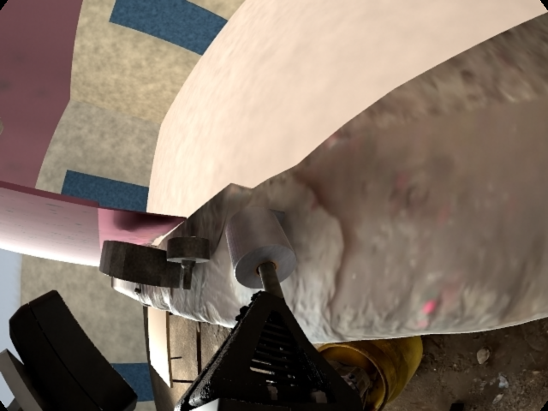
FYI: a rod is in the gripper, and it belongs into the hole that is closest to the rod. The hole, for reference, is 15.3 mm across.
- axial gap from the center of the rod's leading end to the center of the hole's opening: 3.6 mm
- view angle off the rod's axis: 51°
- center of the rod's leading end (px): (266, 266)

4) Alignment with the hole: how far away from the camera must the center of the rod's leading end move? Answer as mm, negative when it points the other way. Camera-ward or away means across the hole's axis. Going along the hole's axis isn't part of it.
+6.8
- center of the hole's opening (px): (266, 268)
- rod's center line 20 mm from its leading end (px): (272, 289)

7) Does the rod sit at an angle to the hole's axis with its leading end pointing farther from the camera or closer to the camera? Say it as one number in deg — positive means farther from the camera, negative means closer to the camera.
-2
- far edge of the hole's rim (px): (268, 275)
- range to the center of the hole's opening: 17.1 cm
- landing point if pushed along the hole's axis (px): (264, 263)
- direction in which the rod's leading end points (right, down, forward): [-0.23, -0.56, 0.79]

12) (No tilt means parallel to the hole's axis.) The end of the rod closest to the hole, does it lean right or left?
It leans right.

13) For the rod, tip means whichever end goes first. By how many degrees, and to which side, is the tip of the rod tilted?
3° to the right
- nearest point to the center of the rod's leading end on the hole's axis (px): (267, 272)
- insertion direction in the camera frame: [-0.28, -0.52, 0.80]
